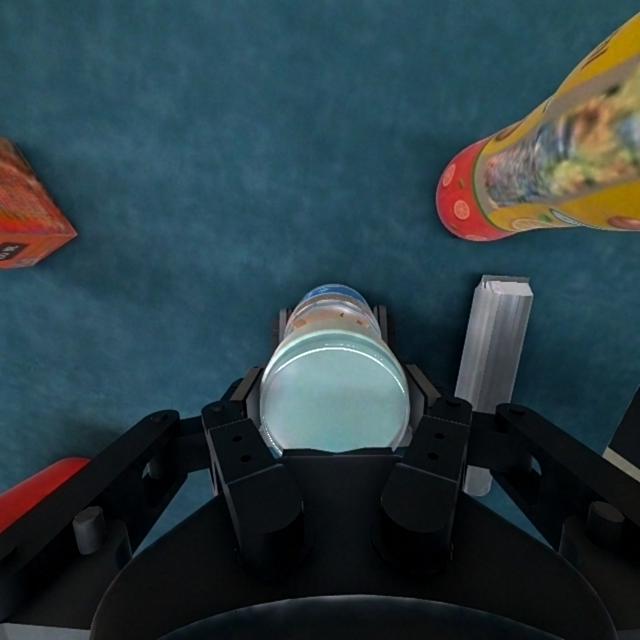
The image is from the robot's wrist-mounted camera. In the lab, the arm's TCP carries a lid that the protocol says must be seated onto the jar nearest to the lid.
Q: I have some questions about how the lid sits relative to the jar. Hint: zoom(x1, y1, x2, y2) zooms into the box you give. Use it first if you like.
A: zoom(210, 290, 430, 510)
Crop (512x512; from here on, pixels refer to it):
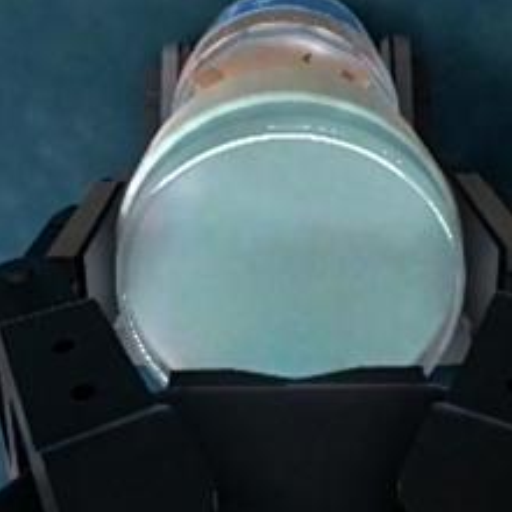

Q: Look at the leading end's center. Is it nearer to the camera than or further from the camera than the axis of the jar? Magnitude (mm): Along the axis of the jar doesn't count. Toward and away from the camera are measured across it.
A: 6 mm further

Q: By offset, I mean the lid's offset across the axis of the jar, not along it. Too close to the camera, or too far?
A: Too far.
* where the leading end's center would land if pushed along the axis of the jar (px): [285, 171]
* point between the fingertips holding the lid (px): [285, 219]
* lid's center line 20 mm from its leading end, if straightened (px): [285, 259]
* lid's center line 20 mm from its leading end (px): [288, 257]
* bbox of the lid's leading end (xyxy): [134, 67, 436, 348]
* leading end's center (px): [285, 214]
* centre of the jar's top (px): [284, 148]
